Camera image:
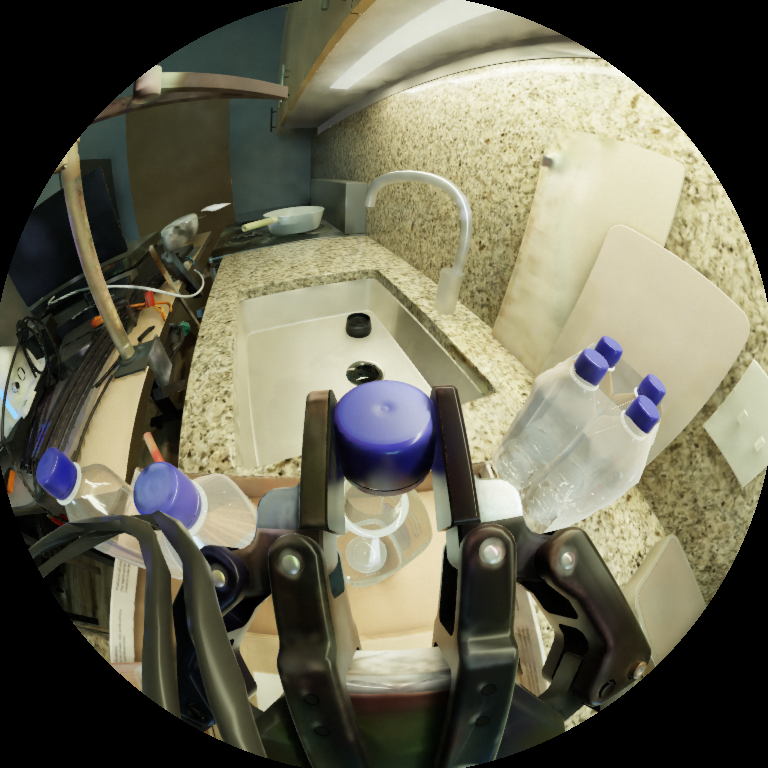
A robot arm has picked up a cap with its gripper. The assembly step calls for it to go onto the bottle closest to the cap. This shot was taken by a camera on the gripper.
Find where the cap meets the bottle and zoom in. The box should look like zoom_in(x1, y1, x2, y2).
zoom_in(290, 350, 470, 530)
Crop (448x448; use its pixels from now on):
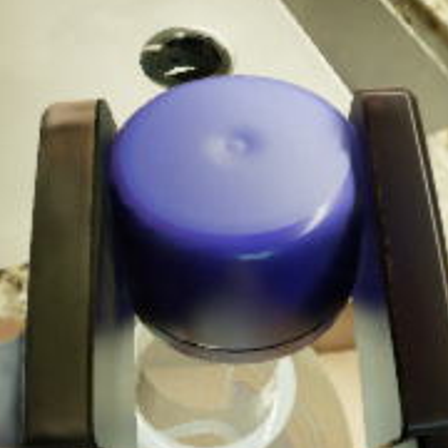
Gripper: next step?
Tilt the cap's tail end 6.3° right and 6.6° closer to the camera, pivoting on its leading end. Shift the cap 2.8 mm left. Then guide it straight on.
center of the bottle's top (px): (209, 341)
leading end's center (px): (239, 269)
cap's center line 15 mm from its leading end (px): (236, 189)
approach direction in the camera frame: [-0.07, 0.71, 0.70]
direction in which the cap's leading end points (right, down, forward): [0.02, 0.79, 0.61]
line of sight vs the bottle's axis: 23.4°
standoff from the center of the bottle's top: 24.3 mm
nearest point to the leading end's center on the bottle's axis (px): (217, 267)
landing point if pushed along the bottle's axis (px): (226, 342)
